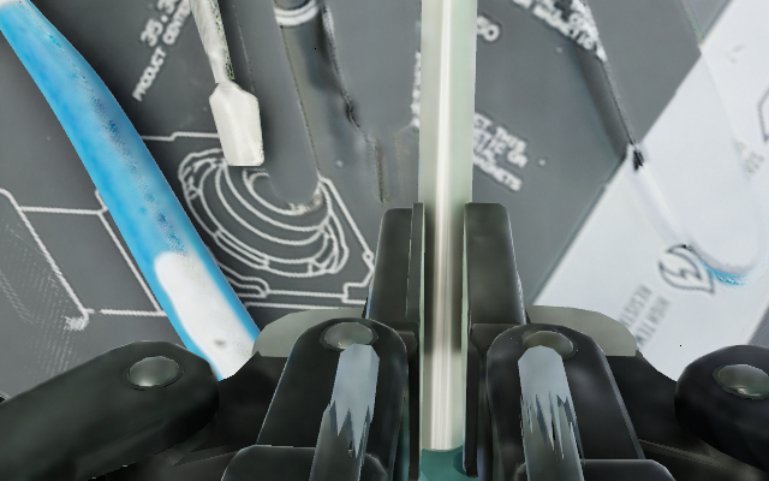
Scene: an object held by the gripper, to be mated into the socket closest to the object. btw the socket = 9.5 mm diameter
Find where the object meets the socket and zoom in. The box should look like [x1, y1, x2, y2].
[270, 161, 590, 481]
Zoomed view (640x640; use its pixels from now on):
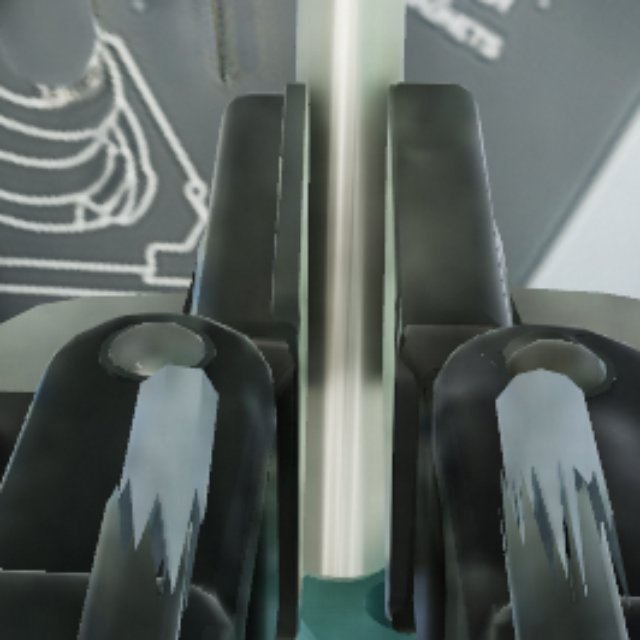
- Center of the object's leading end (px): (338, 566)
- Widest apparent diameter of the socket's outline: 126 px
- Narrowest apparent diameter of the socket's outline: 61 px
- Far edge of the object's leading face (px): (339, 547)
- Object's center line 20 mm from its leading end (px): (344, 313)
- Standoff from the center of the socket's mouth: 2 mm
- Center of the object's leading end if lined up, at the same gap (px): (427, 580)
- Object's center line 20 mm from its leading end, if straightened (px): (343, 320)
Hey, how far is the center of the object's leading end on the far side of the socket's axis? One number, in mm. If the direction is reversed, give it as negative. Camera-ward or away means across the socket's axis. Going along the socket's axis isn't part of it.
+2
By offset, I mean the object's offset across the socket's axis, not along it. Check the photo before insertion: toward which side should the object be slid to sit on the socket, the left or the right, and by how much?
The right, 7 mm
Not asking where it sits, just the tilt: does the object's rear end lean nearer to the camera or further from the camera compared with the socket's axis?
Further
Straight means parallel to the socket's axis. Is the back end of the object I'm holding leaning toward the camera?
No.
